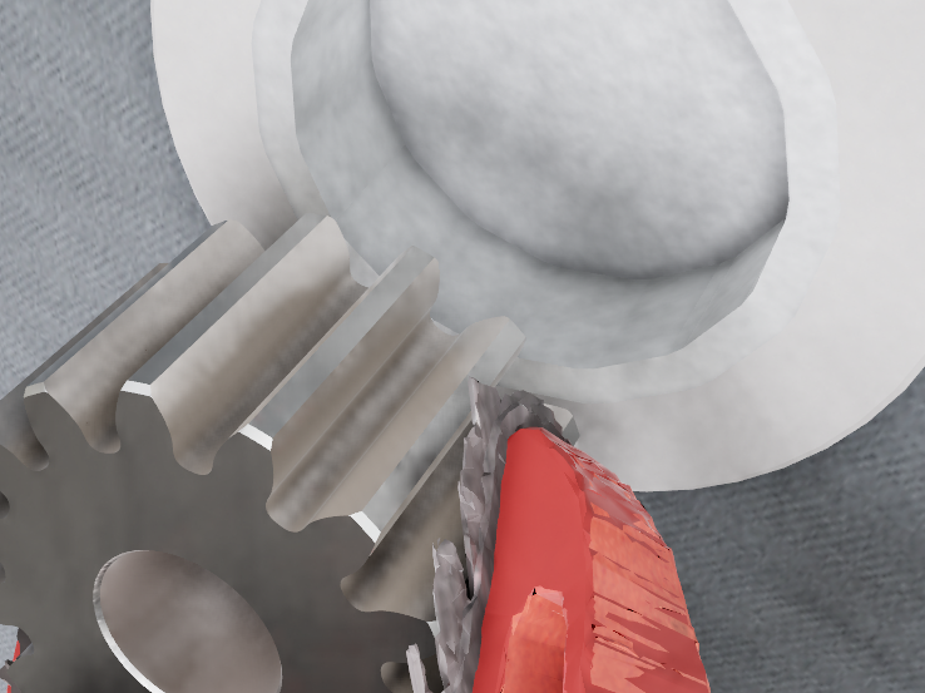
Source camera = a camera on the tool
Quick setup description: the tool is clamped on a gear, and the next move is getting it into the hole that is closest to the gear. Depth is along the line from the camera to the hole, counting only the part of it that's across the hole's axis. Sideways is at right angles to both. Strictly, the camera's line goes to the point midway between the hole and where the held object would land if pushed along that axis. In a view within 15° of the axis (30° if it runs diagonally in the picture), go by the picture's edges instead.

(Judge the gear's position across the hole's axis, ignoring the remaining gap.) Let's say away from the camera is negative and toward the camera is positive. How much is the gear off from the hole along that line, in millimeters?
-17.7 mm
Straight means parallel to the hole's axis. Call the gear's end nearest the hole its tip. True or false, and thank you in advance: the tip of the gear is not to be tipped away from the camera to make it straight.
True
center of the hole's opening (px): (522, 149)
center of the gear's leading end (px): (346, 445)
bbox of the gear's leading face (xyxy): [129, 209, 589, 645]
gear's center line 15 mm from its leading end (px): (258, 551)
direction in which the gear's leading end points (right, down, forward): [0.45, -0.55, 0.70]
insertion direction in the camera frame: [0.47, -0.62, 0.63]
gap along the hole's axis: 22.0 mm
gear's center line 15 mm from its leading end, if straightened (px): (255, 564)
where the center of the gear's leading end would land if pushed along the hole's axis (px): (457, 299)
